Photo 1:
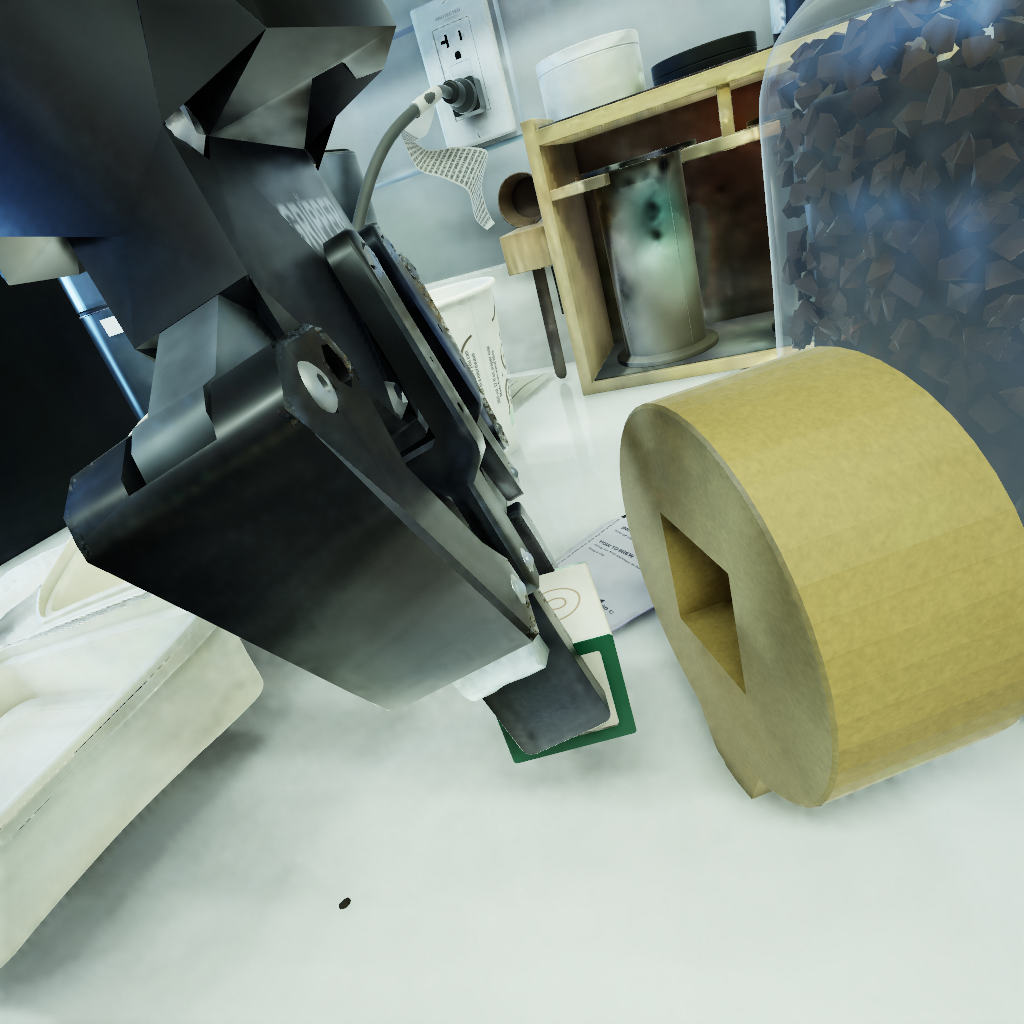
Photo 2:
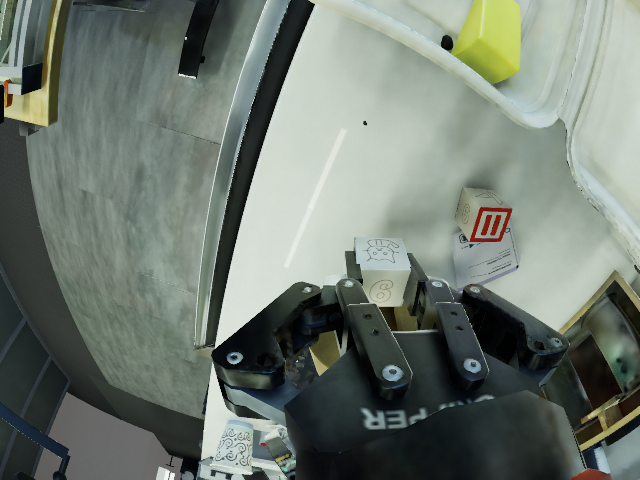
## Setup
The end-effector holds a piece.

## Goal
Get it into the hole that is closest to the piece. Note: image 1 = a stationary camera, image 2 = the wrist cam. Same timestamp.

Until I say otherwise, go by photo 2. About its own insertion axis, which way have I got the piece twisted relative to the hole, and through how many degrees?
Clockwise, through 1.8 degrees.
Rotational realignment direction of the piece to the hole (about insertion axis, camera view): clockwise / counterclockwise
counterclockwise
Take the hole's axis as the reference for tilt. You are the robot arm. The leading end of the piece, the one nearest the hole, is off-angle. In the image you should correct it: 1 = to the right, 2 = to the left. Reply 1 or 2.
1
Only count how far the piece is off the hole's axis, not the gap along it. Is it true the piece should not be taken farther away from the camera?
Yes
